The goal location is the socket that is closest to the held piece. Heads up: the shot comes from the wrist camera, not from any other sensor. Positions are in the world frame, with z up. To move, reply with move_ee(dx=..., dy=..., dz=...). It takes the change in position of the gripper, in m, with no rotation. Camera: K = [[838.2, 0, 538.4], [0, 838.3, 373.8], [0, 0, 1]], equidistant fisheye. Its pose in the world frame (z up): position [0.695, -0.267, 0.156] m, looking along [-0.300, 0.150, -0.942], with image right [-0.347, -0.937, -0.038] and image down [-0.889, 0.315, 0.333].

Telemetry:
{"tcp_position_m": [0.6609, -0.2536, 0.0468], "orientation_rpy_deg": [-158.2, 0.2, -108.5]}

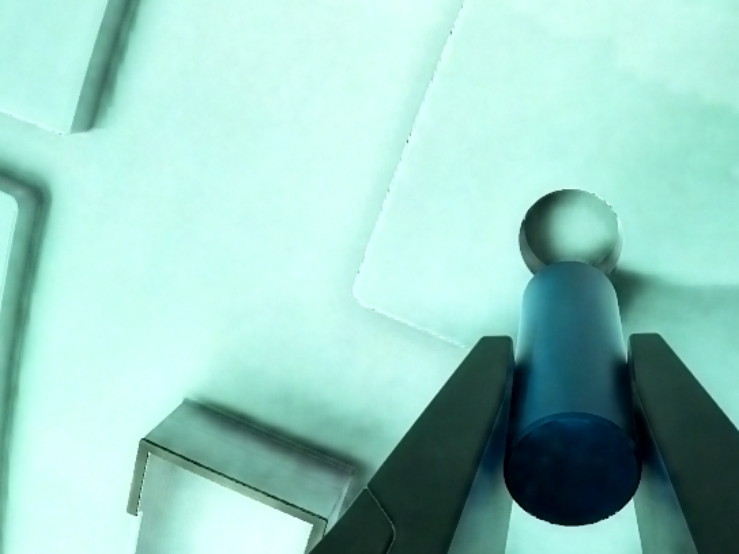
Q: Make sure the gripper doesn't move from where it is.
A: move_ee(dx=0.0000, dy=0.0000, dz=0.0000)
